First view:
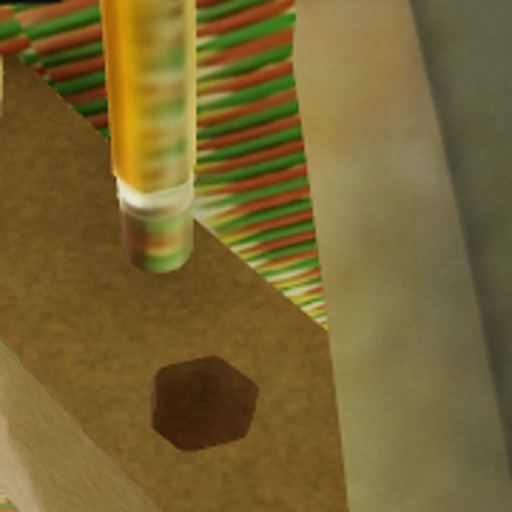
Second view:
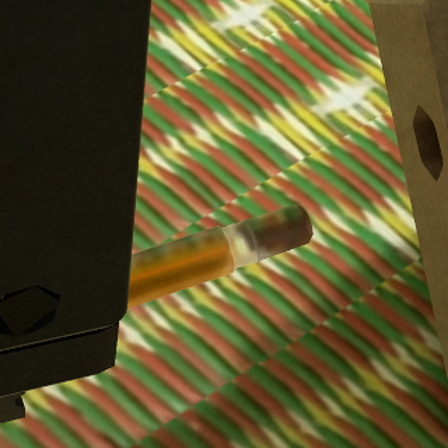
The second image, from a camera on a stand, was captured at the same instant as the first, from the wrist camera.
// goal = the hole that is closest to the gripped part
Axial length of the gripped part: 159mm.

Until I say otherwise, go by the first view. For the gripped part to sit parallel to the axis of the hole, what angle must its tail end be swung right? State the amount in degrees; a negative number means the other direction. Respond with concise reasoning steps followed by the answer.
Leading end at (158, 252)
30 mm back along its center line: (150, 42)
If it were straight, that would be at (170, 46)
The difference has a component of 20.7 px left
At about 11.78 px/mm, that's 20.7 / 11.78 = 1.8 mm
Its tail end leans asin(1.8 / 30) = 3° that way, so its leading end points right
So: 3
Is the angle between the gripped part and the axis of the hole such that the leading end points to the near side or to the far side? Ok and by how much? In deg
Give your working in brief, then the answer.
If it were straight, the gripped part would be seen about 36° from end-on
It's seen about 38° from end-on
Its tail end leans 38 - 36 = 2° to the far side, so its leading end points to the near side
So: near side, 2°
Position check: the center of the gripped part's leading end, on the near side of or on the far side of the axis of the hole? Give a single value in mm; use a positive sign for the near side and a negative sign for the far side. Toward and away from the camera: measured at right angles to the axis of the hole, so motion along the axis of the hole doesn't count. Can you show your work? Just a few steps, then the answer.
The first view: leading end at (158, 252), hole at (200, 402)
The second view: leading end at (307, 222), hole at (427, 142)
Let g be the gap along the axis, d the offset away from the first view's camera, and s the offset to the right in the first view
s ≈ -6.0 mm
In the first view it looks 15.2 mm out along the axis: 0.49 g + 0.87 d + 0.04 s = 15.2
In the second view it looks 22.4 mm out along the axis: 0.96 g + 0.24 d + 0.17 s = 22.4
Solving: g = 23.2 mm, d = 4.7 mm
So: -4.7
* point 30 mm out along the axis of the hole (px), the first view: (220, 254)
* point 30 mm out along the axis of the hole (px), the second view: (256, 187)
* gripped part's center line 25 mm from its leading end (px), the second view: (160, 271)
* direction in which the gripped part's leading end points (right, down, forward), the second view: [0.90, -0.29, 0.33]
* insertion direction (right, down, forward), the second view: [0.92, -0.24, 0.31]
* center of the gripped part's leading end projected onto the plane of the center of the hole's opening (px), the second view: (438, 186)
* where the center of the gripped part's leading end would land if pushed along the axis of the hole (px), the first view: (150, 366)
